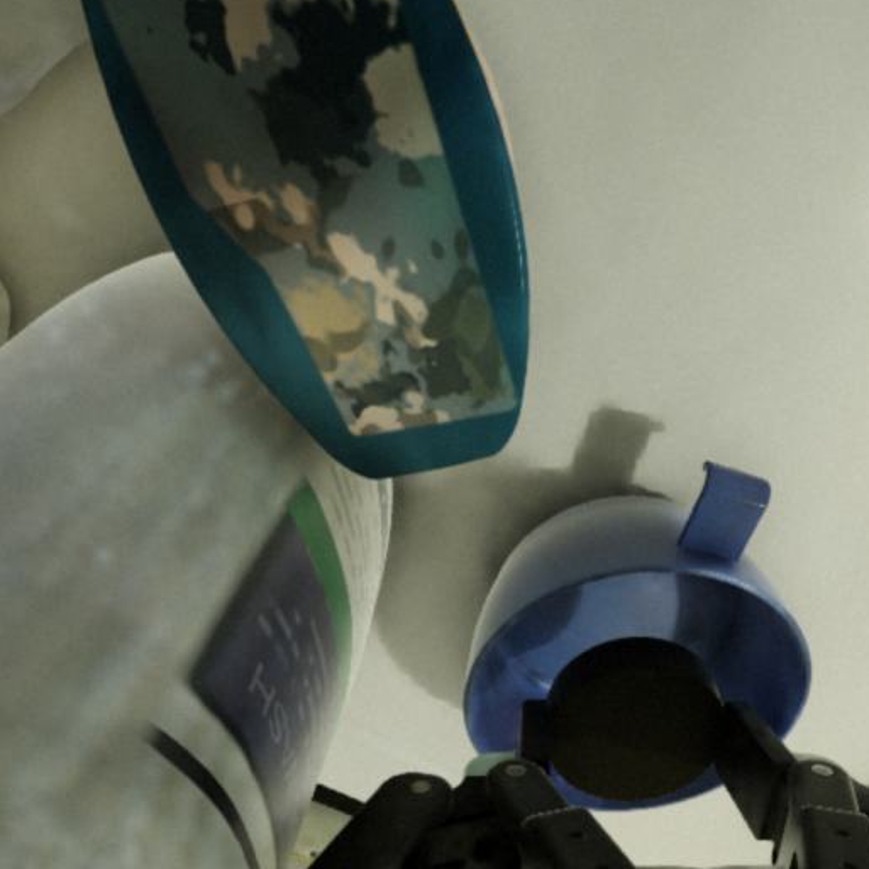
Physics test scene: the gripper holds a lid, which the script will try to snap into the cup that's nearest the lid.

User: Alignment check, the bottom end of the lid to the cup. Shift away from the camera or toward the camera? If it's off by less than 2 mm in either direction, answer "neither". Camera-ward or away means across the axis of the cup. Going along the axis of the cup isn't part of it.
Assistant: Away
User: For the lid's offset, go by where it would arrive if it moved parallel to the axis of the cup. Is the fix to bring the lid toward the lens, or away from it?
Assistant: Away from the lens, 10.9 mm.
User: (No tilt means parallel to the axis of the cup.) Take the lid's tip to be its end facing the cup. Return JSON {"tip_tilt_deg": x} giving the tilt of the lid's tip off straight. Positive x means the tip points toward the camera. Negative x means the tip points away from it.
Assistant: {"tip_tilt_deg": -6}
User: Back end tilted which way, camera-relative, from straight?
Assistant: Toward the camera.
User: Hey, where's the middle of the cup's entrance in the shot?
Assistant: (635, 715)
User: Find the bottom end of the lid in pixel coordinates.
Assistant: (630, 708)
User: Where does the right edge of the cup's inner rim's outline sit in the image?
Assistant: (805, 684)
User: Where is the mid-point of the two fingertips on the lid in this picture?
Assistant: (630, 727)
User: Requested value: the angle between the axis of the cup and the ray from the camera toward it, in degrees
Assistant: 47
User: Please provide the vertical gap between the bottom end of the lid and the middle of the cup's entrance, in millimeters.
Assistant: 7.2
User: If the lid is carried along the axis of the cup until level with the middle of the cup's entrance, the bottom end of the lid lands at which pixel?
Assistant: (627, 691)
